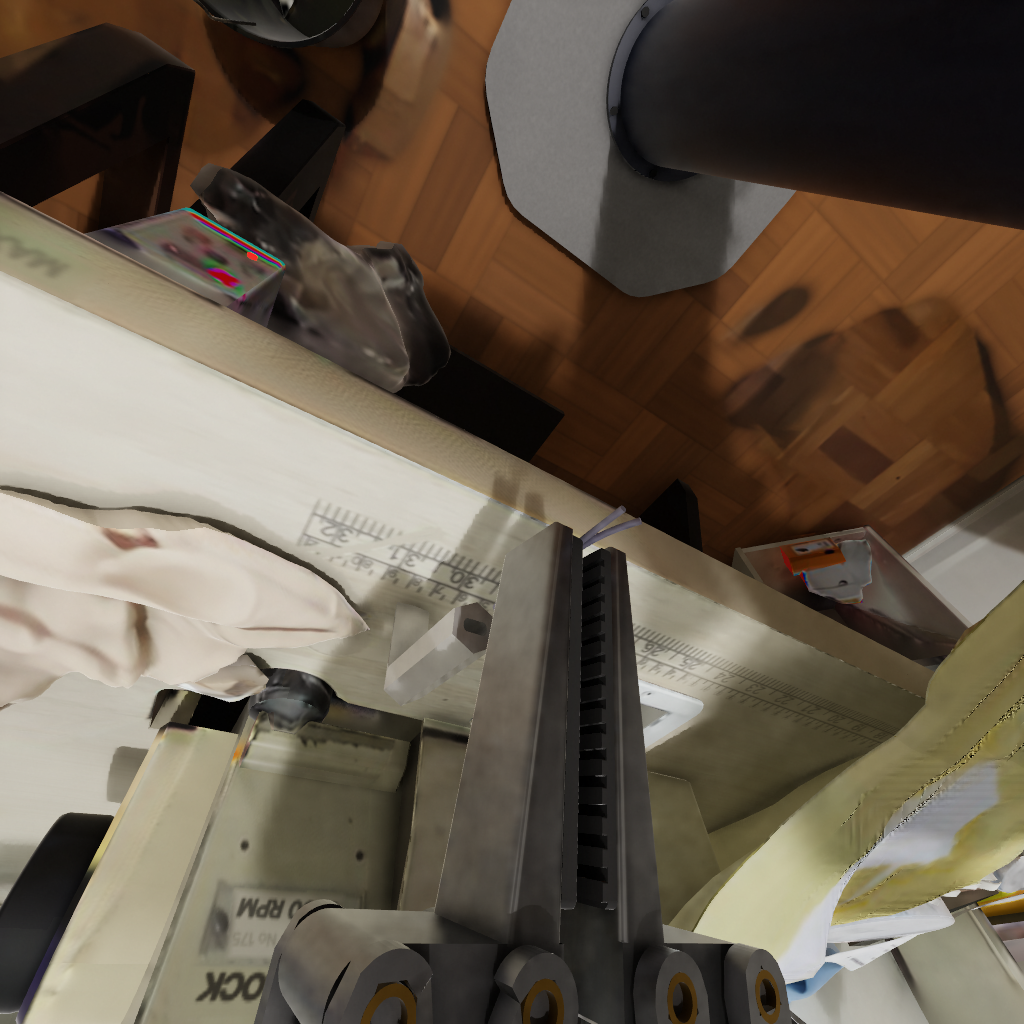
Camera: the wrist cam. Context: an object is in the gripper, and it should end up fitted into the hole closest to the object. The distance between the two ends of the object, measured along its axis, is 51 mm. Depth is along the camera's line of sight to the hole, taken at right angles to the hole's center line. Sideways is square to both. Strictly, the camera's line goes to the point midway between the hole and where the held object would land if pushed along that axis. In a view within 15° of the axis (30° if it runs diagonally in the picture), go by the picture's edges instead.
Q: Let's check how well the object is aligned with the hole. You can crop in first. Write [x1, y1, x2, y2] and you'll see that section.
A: [430, 570, 530, 670]
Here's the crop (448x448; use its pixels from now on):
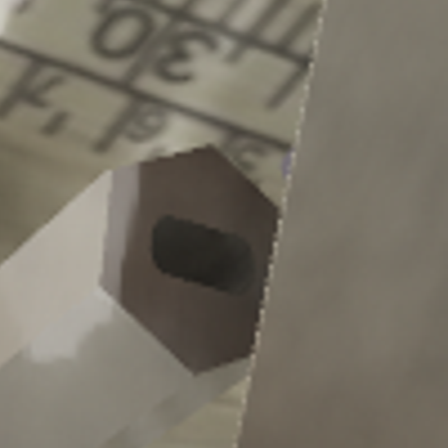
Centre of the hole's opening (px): [203, 255]
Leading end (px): [298, 185]
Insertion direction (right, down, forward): [-0.53, 0.54, 0.65]
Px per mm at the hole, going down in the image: 16.2
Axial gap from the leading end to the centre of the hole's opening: 9 mm
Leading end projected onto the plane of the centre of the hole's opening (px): [229, 240]

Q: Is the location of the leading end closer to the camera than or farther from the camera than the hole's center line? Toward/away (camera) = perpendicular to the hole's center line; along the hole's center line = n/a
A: Farther

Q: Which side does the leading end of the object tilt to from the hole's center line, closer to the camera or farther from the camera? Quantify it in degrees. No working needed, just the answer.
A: 1° closer

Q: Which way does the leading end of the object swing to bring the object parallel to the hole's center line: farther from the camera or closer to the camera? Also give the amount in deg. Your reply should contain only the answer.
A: 1° farther
